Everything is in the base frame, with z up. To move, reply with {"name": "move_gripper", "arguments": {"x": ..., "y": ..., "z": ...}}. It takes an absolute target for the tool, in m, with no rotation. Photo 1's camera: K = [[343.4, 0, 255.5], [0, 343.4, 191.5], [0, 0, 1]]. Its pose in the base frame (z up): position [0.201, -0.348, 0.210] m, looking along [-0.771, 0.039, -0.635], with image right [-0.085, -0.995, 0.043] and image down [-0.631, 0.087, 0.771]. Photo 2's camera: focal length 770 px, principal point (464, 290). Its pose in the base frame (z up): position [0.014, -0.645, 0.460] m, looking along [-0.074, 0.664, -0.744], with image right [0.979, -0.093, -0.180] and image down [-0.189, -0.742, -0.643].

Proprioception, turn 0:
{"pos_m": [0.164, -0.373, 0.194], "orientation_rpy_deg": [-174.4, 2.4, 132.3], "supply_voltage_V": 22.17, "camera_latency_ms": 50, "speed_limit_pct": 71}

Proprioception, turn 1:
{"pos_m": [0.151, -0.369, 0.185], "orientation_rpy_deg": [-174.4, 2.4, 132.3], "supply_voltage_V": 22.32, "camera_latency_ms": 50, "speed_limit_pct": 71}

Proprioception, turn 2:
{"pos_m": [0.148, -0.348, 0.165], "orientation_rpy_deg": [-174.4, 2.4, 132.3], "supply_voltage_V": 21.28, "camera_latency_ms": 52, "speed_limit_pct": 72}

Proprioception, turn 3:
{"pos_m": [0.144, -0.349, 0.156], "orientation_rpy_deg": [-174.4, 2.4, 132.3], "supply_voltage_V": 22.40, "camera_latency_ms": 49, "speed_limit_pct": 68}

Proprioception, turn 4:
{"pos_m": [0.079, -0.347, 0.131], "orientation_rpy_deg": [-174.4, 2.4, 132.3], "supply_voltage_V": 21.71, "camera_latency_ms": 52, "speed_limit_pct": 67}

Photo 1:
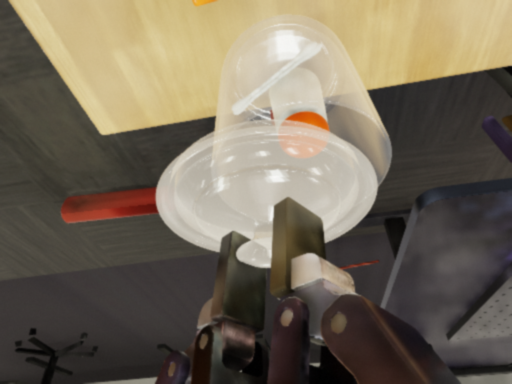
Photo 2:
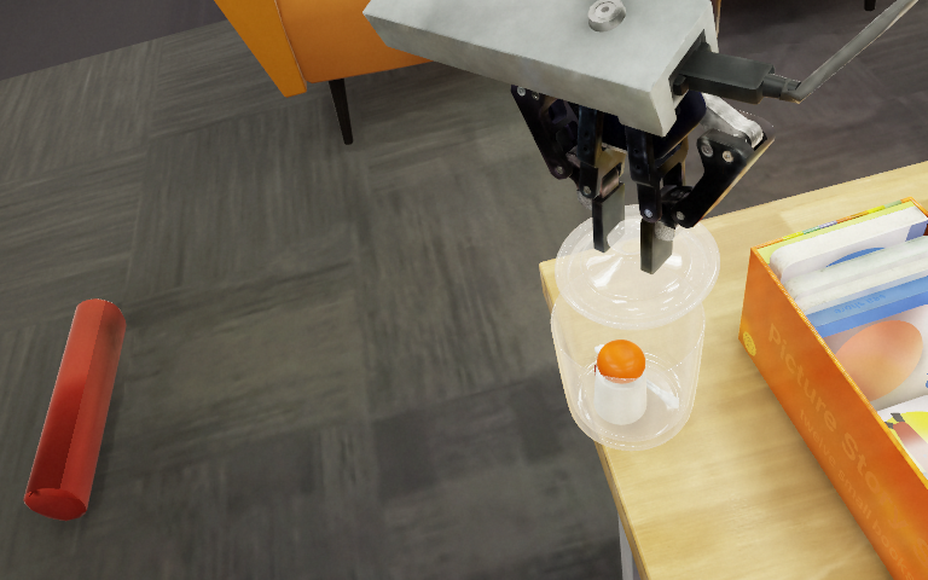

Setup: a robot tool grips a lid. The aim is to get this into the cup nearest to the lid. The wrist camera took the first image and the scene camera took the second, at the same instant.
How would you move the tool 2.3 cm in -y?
{"name": "move_gripper", "arguments": {"x": 0.079, "y": -0.370, "z": 0.131}}
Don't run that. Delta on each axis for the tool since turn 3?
[-0.065, 0.002, -0.025]
